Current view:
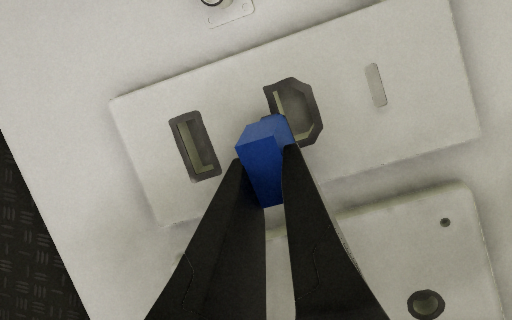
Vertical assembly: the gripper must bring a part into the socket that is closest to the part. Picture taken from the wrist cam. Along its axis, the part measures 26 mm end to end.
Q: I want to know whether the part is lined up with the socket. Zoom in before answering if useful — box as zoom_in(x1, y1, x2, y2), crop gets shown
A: zoom_in(200, 30, 350, 180)
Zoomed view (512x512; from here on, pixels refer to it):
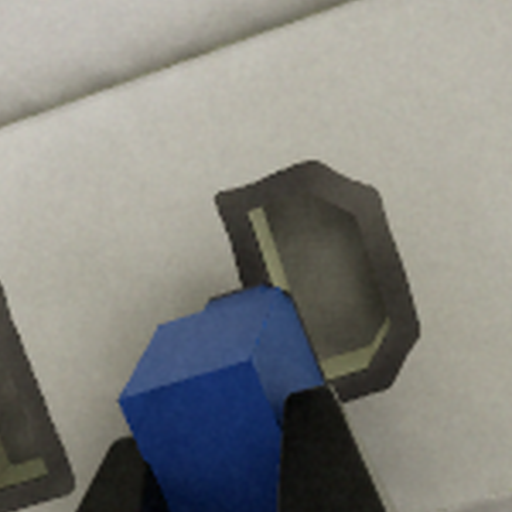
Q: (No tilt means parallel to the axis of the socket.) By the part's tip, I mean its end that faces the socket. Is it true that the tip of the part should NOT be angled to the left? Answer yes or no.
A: no
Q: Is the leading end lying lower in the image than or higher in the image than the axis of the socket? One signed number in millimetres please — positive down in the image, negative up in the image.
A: 7.1
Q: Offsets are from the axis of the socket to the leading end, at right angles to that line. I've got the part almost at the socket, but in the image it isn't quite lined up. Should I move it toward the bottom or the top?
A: top
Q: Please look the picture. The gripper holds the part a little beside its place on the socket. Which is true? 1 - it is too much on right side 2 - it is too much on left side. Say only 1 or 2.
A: 2
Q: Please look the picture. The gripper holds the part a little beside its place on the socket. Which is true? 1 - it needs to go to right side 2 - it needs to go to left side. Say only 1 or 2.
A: 1
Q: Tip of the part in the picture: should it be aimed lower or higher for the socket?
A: lower
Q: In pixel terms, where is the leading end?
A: [277, 362]
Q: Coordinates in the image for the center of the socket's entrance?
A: [324, 286]
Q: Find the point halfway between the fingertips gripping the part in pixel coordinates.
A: [235, 447]
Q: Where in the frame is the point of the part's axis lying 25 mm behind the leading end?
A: [233, 482]
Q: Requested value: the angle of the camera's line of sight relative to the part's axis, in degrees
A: 25 deg
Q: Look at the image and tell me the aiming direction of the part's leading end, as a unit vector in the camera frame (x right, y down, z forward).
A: [0.19, -0.45, 0.87]
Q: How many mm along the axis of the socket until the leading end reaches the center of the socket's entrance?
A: Can't tell exactly when looking along the axis: about 0 to 6 mm. A look from the side would help.
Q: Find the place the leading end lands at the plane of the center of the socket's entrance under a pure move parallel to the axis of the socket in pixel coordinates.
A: [279, 355]
